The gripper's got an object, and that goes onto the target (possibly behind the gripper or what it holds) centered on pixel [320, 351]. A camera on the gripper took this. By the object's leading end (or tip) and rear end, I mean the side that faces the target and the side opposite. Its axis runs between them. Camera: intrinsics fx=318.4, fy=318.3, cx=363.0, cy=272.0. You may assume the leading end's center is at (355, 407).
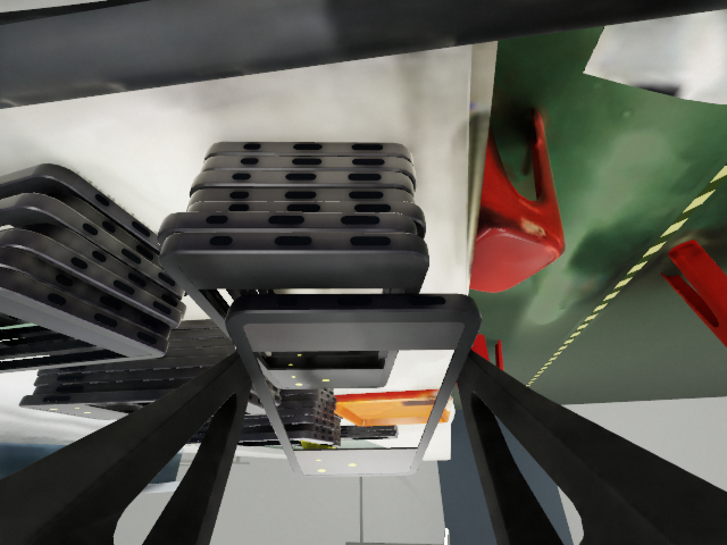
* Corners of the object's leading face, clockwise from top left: (227, 290), (479, 289), (413, 460), (298, 462)
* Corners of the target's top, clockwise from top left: (142, 251), (437, 251), (386, 388), (276, 389)
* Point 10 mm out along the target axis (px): (319, 372)
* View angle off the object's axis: 67°
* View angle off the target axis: 72°
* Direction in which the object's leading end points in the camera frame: [-0.02, -0.69, 0.72]
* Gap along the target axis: 23 mm
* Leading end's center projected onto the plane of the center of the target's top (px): (355, 358)
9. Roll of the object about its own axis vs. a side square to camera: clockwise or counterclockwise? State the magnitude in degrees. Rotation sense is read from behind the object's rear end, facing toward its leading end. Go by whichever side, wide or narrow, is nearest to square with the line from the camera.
0°
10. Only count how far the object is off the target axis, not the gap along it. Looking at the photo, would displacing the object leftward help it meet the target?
Yes
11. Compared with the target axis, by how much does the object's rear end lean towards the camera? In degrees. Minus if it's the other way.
14
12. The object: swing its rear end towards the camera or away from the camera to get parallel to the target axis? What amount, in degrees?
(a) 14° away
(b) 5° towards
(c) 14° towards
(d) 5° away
a
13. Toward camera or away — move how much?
11 mm toward the camera.
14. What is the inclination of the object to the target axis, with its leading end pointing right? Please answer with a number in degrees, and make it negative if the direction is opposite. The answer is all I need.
1
